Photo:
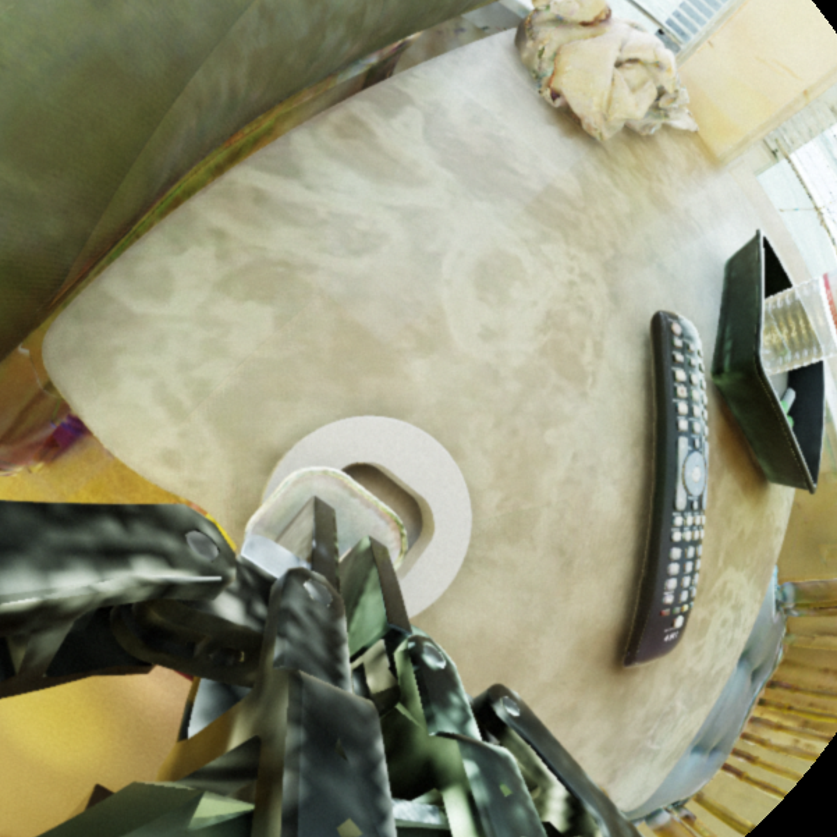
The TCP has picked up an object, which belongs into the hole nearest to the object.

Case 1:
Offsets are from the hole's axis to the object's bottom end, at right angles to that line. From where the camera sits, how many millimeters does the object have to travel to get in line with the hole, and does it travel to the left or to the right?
20.8 mm, to the right
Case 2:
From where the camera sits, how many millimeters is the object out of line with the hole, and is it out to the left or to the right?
20.8 mm, to the left
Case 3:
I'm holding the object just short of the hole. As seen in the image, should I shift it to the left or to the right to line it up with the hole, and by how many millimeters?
To the right, 20.8 mm
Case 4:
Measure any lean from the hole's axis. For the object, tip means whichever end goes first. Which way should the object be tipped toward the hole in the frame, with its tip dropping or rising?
dropping
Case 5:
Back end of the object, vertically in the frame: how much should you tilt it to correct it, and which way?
13°, up
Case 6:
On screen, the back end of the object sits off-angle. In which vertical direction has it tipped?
Down
